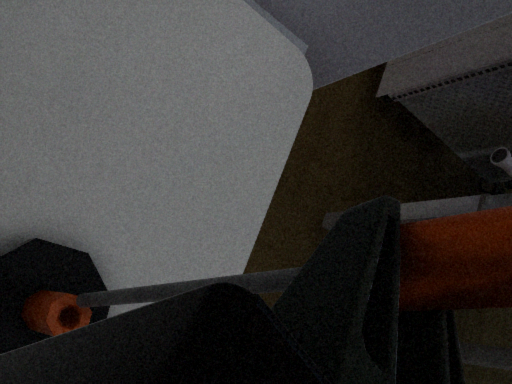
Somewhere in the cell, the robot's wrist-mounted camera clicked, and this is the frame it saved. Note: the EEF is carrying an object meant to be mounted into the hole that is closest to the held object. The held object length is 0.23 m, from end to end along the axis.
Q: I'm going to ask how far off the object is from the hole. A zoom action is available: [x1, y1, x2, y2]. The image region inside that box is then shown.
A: [20, 240, 130, 350]
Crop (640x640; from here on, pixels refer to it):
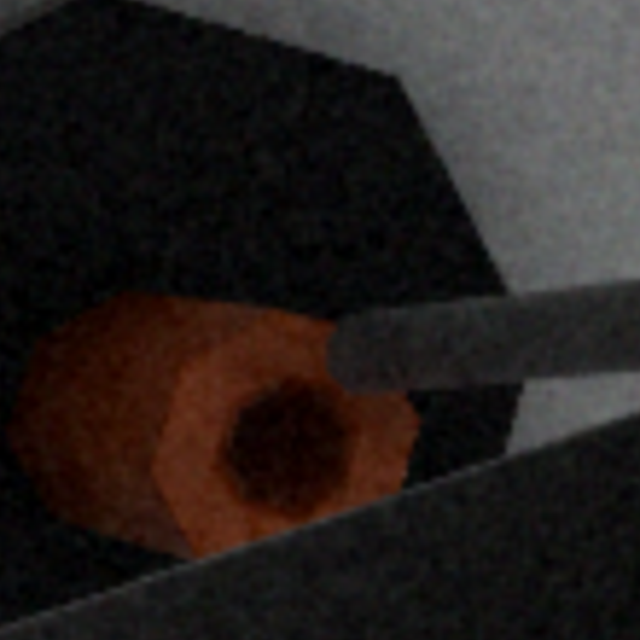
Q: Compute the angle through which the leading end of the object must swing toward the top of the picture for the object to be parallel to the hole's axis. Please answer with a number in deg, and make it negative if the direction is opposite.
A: 6
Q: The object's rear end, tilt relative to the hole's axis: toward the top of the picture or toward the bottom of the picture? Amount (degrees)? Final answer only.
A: Up, 6°
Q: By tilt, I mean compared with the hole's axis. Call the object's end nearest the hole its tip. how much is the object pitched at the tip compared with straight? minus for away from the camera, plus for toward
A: +4°
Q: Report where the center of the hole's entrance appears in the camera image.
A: (288, 445)
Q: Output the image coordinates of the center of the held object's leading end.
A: (353, 354)
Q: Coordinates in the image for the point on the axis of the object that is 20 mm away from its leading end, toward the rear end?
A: (473, 342)
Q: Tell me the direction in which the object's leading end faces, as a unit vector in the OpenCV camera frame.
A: [-0.65, 0.18, 0.73]
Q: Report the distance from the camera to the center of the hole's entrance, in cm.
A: 28.4 cm
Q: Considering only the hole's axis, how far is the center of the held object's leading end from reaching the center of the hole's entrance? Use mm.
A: 11.8 mm
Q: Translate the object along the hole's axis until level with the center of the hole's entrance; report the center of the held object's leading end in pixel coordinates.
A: (302, 347)
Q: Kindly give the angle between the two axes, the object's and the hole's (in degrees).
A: 7°
